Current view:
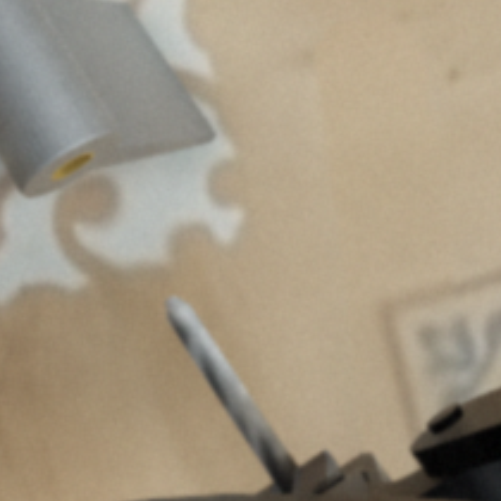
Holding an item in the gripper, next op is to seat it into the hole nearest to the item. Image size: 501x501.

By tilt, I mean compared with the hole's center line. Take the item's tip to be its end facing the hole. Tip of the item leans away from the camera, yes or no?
Yes
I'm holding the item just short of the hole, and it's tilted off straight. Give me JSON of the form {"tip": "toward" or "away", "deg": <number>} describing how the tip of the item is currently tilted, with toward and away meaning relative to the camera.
{"tip": "away", "deg": 5}
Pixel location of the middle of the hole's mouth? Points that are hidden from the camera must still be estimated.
(72, 166)
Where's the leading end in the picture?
(169, 298)
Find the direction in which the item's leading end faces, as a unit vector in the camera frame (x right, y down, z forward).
[-0.52, -0.76, 0.39]
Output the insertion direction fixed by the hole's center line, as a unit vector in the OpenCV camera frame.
[-0.53, -0.79, 0.31]
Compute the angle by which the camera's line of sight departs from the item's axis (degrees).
81
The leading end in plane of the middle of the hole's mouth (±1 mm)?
no
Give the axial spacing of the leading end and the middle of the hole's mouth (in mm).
32.7
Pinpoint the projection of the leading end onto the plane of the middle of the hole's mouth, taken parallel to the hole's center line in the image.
(81, 159)
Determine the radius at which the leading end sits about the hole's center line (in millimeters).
2.3
